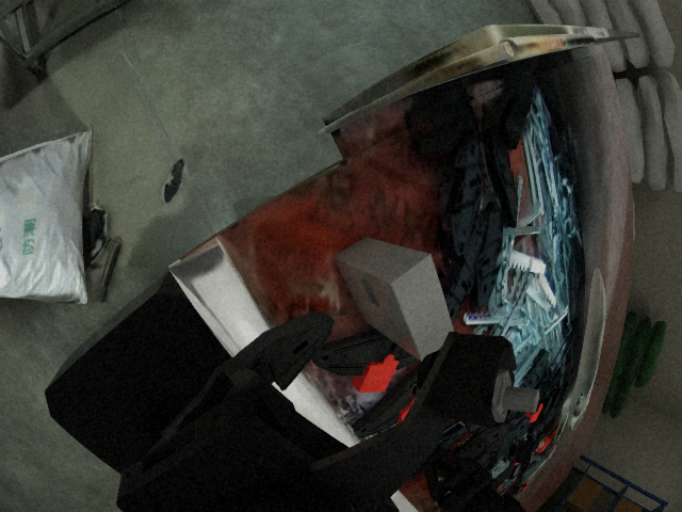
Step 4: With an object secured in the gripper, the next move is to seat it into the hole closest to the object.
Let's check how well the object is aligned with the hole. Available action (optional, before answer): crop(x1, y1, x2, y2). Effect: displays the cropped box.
crop(240, 220, 420, 400)
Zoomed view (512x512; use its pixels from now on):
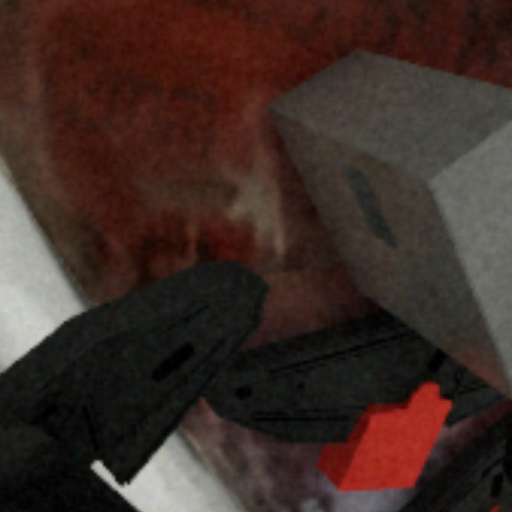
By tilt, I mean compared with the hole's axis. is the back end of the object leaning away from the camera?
no
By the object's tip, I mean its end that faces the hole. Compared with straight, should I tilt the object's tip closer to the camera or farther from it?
Closer to the camera.
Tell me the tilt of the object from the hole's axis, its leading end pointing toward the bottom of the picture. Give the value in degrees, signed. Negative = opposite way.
-7
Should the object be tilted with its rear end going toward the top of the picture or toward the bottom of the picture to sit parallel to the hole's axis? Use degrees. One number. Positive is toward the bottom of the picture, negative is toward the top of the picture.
-7
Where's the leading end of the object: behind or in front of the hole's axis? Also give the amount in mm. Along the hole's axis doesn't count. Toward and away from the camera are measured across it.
Hard to tell from this view: somewhere between 2 mm in front and 9 mm behind. A closer look or another angle would help.
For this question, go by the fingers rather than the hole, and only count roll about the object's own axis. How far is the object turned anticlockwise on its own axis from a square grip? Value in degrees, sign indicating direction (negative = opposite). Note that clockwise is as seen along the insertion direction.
-21
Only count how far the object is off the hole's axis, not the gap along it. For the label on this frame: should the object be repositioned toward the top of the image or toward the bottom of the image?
Bottom
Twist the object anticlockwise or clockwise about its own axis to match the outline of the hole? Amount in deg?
19 degrees anticlockwise
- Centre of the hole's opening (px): (368, 204)
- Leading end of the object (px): (254, 273)
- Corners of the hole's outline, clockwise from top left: (337, 159), (363, 172), (398, 249), (372, 233)
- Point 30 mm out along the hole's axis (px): (265, 274)
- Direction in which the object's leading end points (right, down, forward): [0.71, -0.57, 0.42]
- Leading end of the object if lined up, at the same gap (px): (260, 278)
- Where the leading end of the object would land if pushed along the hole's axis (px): (359, 201)
